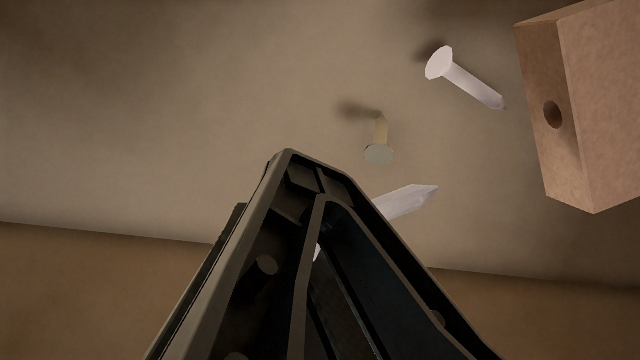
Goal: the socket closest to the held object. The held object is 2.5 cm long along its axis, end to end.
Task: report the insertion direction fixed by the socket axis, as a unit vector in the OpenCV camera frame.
[0.93, -0.34, 0.12]

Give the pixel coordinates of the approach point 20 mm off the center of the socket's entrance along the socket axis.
[444, 153]

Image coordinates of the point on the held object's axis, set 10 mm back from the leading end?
[384, 208]

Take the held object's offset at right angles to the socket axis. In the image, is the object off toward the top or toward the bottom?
Bottom

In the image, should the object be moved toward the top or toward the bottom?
Top

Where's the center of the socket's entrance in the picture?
[552, 114]

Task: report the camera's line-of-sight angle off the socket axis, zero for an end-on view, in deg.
59

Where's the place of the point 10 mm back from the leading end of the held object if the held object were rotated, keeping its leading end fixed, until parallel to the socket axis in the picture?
[384, 207]

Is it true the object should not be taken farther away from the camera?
Yes

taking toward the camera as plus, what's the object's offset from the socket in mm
-6 mm

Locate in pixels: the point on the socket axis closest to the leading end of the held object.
[438, 156]

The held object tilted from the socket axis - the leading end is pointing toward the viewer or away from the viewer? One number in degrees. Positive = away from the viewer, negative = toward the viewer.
-1

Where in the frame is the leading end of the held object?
[437, 187]

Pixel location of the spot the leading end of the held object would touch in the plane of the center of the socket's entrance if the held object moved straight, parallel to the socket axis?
[545, 147]

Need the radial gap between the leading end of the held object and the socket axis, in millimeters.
8
